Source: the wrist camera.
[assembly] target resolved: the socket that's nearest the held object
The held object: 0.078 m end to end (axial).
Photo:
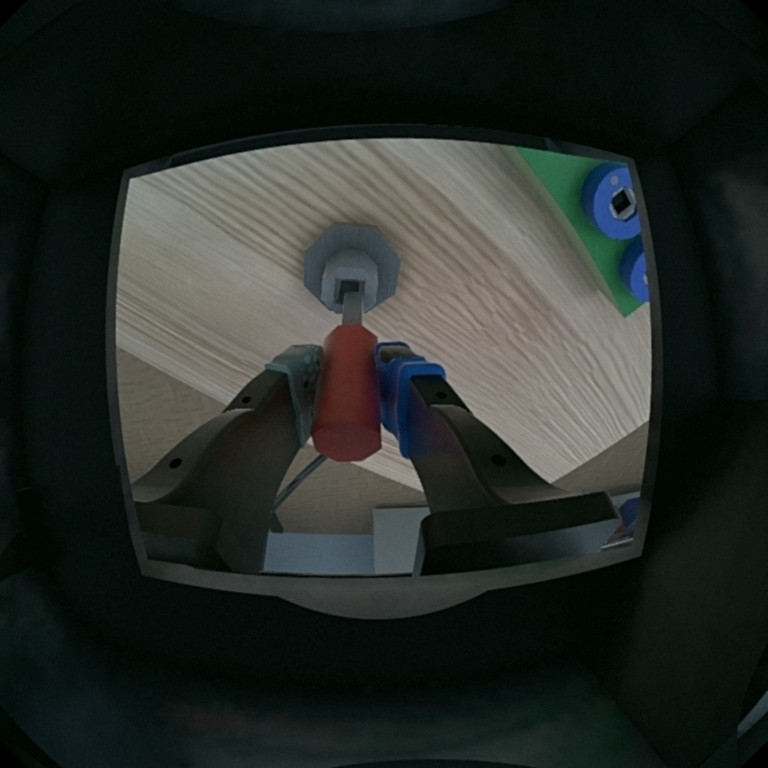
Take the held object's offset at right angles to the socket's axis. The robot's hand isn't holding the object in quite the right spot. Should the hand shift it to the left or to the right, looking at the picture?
It should shift it to the left.
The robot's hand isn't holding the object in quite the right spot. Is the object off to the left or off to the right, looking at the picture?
It's off to the right.
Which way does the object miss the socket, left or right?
right
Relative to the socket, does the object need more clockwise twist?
Yes.
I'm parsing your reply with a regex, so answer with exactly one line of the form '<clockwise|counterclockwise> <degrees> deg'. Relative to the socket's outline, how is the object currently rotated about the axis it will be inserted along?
counterclockwise 8.9 deg
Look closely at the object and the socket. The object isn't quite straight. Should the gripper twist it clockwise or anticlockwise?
clockwise
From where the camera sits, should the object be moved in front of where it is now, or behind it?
in front
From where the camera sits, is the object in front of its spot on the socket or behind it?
behind
